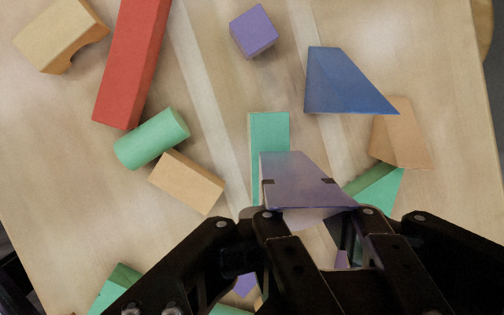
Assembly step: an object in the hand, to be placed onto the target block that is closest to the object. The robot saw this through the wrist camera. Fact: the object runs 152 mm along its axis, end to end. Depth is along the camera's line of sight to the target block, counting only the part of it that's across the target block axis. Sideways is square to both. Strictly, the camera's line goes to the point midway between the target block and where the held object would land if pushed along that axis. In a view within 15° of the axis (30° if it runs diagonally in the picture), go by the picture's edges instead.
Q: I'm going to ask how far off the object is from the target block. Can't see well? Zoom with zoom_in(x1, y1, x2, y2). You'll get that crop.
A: zoom_in(70, 0, 380, 310)
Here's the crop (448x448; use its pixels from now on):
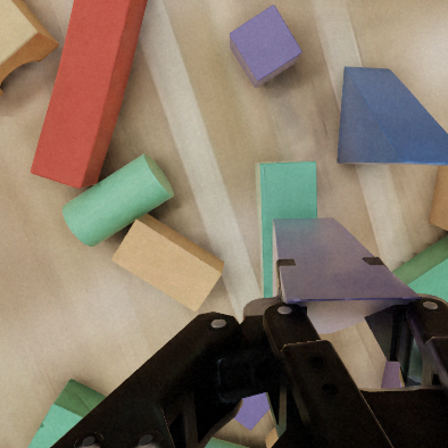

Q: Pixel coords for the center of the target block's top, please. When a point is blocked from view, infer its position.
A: (290, 276)

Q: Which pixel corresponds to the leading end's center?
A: (302, 276)

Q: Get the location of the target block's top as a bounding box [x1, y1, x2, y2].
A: [259, 161, 319, 383]

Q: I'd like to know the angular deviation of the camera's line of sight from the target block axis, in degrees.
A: 17

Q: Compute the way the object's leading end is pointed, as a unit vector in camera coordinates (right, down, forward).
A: [-0.04, -0.17, 0.98]

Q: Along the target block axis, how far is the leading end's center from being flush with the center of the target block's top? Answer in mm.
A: Hard to tell at this size: about 0 to 30 mm. A closer look would settle it.

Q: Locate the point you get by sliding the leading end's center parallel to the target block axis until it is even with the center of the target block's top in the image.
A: (298, 269)

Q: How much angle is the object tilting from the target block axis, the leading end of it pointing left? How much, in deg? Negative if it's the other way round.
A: -1

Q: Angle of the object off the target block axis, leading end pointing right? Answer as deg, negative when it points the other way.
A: 1

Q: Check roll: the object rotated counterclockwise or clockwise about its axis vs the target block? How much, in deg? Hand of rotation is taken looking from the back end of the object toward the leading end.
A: 1° clockwise

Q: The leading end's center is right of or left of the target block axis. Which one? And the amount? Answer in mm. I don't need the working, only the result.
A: 6.9 mm right

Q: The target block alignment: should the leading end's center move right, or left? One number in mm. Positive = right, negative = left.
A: -6.9
